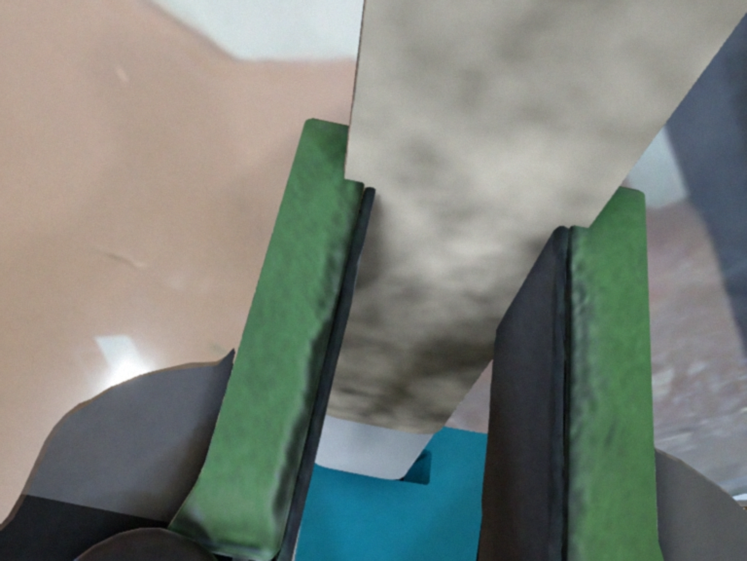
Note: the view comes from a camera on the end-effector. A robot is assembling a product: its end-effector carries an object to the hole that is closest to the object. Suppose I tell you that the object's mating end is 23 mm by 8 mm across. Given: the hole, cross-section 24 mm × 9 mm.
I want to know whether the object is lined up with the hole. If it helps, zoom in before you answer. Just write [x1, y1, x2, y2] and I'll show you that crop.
[210, 240, 530, 560]
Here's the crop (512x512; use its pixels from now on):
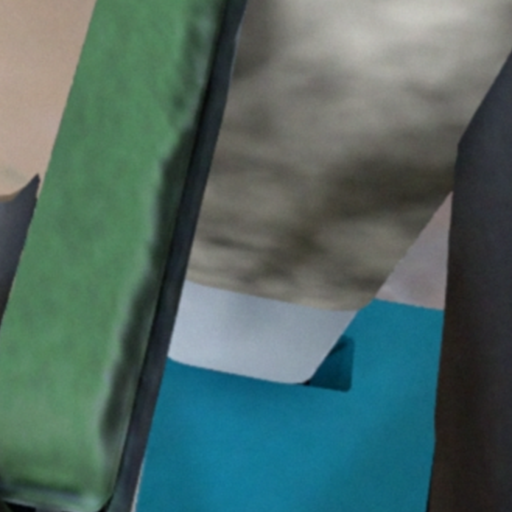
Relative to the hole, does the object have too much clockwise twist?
Yes.
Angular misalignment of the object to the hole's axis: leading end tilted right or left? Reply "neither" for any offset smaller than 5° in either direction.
neither
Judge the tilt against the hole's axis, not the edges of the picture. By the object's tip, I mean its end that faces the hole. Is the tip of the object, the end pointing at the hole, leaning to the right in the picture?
Yes
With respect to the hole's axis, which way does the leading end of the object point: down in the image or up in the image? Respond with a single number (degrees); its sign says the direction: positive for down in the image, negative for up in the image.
6.1
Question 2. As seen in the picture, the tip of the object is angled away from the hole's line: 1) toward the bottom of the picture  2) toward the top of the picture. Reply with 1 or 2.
1
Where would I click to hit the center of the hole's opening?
(282, 352)
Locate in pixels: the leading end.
(237, 349)
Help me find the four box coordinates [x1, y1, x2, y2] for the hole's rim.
[205, 312, 355, 393]
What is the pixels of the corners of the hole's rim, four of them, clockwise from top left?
(214, 312), (355, 336), (350, 393), (205, 369)
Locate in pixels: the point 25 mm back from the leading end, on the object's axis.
(255, 301)
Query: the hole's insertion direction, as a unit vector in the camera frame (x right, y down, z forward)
[-0.17, 0.42, 0.89]
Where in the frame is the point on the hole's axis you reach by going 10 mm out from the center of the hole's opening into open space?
(294, 343)
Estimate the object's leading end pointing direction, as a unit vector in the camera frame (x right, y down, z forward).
[-0.12, 0.51, 0.85]
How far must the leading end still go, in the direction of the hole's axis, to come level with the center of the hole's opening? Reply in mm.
Can't tell exactly from nearly end-on: about 0 to 8 mm. A side view would settle it.
